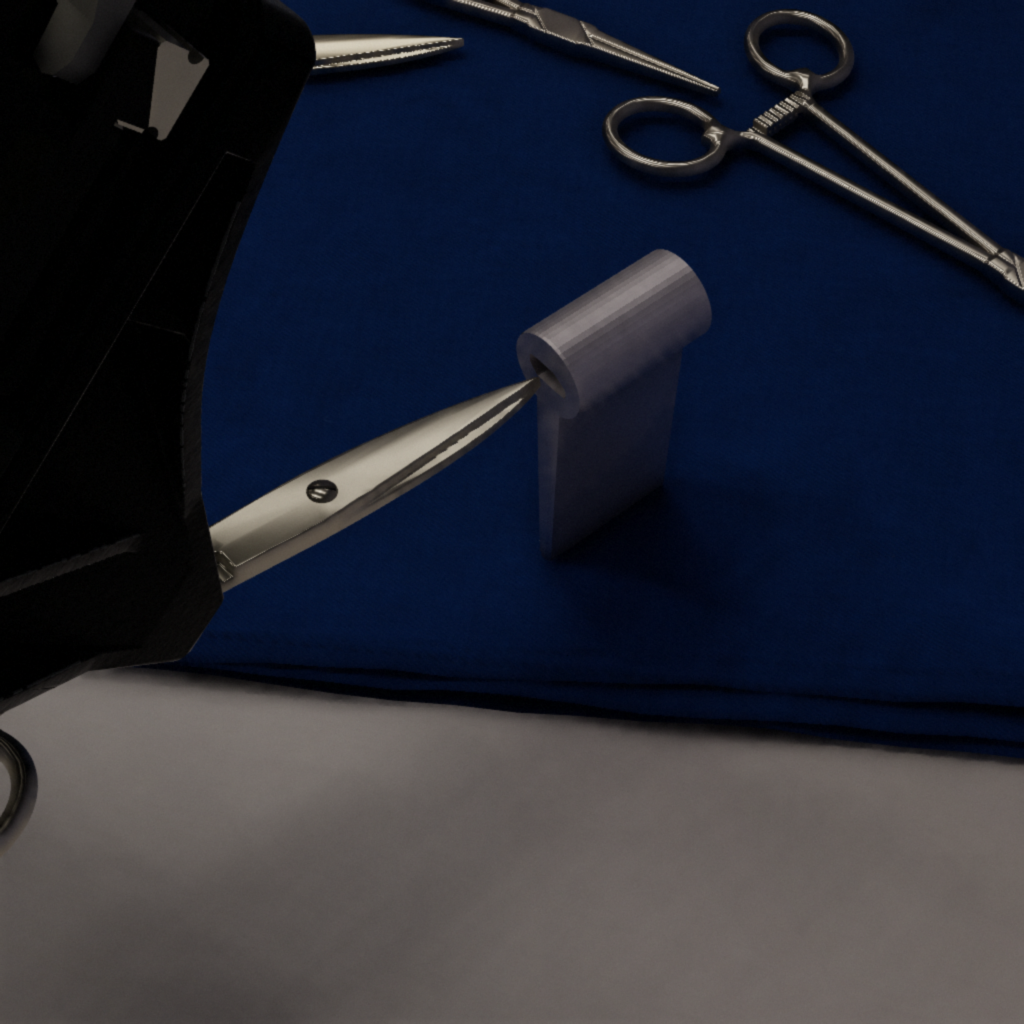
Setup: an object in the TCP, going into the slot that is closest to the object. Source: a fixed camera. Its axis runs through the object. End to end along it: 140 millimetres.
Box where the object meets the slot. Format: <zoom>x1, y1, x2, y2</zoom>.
<zoom>410, 320, 600, 510</zoom>
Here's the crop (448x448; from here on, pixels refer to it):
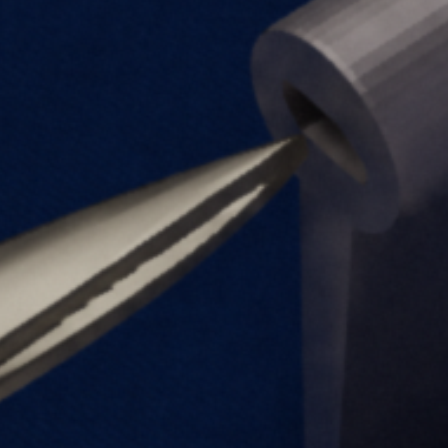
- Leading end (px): (307, 144)
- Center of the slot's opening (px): (324, 132)
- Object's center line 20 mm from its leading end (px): (97, 260)
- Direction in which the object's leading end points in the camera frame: [0.77, -0.45, 0.45]
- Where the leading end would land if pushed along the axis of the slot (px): (324, 133)
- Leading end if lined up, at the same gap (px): (306, 143)

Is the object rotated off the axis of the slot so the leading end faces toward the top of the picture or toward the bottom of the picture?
Down

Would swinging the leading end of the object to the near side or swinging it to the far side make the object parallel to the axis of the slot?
Near side

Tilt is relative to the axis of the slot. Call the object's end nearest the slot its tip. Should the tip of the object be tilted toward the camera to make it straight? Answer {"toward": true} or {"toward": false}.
{"toward": true}
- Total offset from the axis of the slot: 0.0 cm
